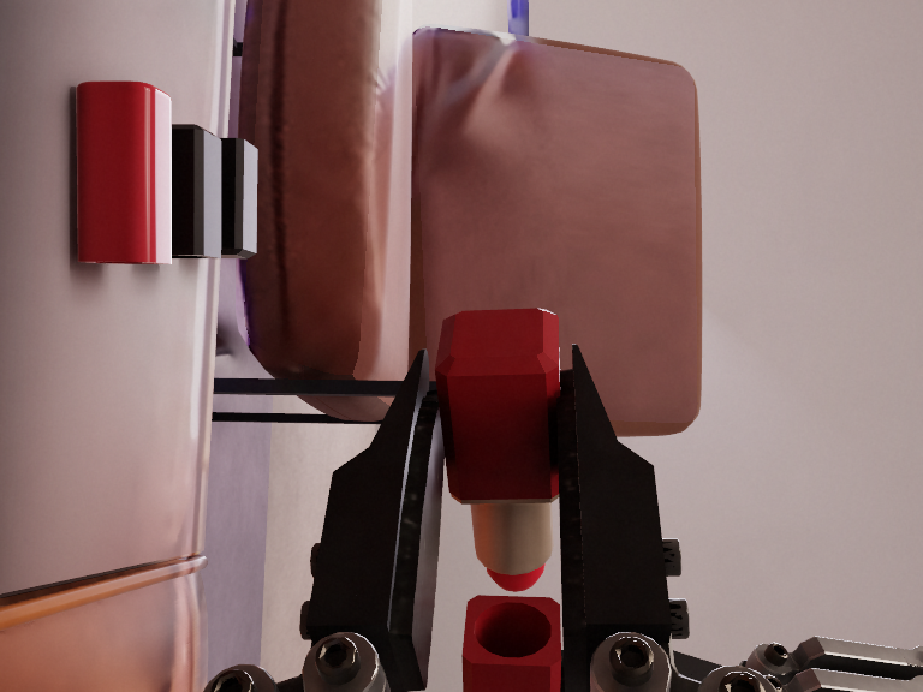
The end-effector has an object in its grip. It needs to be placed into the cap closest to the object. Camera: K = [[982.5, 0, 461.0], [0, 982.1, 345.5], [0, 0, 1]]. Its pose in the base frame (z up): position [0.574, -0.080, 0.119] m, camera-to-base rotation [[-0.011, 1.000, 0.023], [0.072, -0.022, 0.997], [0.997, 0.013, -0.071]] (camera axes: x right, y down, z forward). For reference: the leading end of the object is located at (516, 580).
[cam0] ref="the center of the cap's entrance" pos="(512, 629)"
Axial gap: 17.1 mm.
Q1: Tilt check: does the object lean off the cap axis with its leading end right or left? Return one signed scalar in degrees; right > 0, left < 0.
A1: 3
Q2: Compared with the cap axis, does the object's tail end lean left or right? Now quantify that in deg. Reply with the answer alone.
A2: 3° left
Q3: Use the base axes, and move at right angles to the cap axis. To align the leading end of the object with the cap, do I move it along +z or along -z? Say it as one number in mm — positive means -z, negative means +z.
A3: 1
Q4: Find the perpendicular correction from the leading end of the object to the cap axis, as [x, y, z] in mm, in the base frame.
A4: [-1.9, 3.9, -0.9]
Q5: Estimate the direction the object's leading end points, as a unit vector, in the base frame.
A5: [0.86, 0.52, 0.06]
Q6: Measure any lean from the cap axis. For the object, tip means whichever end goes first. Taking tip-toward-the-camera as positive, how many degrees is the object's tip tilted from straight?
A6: -5 degrees
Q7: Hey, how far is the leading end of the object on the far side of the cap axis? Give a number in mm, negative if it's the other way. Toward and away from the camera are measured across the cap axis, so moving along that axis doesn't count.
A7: -4
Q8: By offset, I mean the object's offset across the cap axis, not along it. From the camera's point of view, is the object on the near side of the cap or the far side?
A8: The near side.
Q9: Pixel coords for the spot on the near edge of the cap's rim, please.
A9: (512, 658)
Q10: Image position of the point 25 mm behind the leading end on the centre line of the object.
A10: (509, 486)
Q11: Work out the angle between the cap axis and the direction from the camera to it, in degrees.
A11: 47
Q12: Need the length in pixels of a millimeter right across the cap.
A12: 4.7
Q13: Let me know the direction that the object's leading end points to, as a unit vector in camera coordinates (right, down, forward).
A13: [0.08, 0.84, 0.53]
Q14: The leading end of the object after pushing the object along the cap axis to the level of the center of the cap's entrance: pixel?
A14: (516, 643)
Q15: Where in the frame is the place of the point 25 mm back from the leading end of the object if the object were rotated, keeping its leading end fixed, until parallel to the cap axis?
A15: (517, 478)
